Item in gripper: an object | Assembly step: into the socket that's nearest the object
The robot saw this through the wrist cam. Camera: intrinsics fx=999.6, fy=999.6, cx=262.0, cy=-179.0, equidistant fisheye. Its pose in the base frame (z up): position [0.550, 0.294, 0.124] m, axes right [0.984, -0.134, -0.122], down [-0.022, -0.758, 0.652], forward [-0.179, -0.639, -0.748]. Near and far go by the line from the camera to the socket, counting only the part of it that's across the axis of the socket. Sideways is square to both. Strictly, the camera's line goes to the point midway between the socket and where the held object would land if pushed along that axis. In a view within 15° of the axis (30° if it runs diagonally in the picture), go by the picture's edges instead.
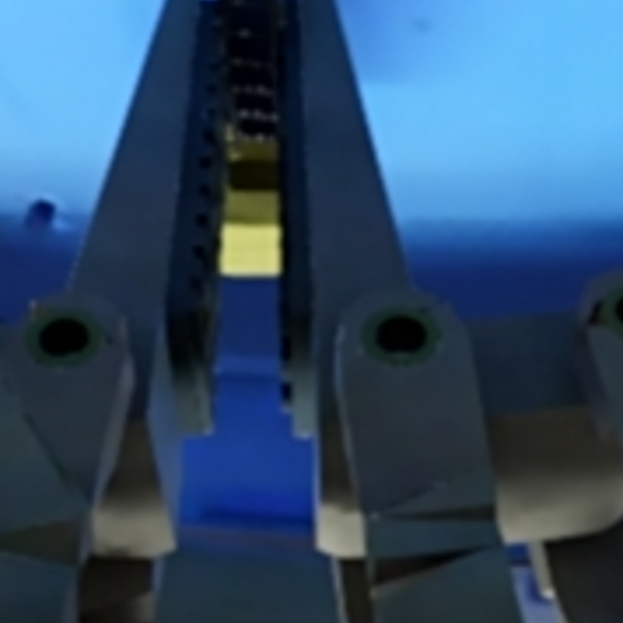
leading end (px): (260, 142)
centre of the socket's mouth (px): (271, 160)
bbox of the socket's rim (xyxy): [228, 126, 315, 194]
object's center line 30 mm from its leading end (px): (252, 13)
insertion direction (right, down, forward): [-0.15, 0.57, 0.81]
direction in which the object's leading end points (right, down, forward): [0.03, 0.77, 0.63]
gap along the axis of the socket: 2.6 mm
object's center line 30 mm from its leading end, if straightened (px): (296, 71)
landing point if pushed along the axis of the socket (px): (258, 147)
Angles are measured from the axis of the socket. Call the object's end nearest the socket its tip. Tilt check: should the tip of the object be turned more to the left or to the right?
left
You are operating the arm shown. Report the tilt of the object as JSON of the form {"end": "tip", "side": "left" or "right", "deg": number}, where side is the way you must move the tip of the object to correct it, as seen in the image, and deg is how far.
{"end": "tip", "side": "left", "deg": 16}
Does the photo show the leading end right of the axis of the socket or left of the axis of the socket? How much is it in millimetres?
left, 2.8 mm
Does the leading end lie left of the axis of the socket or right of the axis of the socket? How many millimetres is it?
left, 2.8 mm
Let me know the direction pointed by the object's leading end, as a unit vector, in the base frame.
[-0.10, -0.99, 0.03]
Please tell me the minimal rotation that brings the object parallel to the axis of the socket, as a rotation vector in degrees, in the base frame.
[14, -2, -12]
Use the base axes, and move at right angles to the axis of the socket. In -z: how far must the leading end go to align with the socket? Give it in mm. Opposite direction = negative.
-1.6
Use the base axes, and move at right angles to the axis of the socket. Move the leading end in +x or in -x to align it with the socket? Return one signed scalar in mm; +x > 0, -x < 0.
2.2
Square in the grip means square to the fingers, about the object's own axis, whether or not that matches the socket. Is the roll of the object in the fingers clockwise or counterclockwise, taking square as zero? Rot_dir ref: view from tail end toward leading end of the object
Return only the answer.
clockwise
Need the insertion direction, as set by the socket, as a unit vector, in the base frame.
[-0.30, -0.93, -0.21]
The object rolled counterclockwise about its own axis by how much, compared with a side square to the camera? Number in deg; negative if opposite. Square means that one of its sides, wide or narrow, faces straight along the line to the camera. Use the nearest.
-12
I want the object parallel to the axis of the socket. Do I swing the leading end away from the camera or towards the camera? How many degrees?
away, 9°
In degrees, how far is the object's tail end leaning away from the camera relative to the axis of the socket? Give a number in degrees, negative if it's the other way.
9
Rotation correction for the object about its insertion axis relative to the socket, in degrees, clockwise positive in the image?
-11
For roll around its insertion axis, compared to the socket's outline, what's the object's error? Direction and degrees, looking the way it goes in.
Clockwise 11°
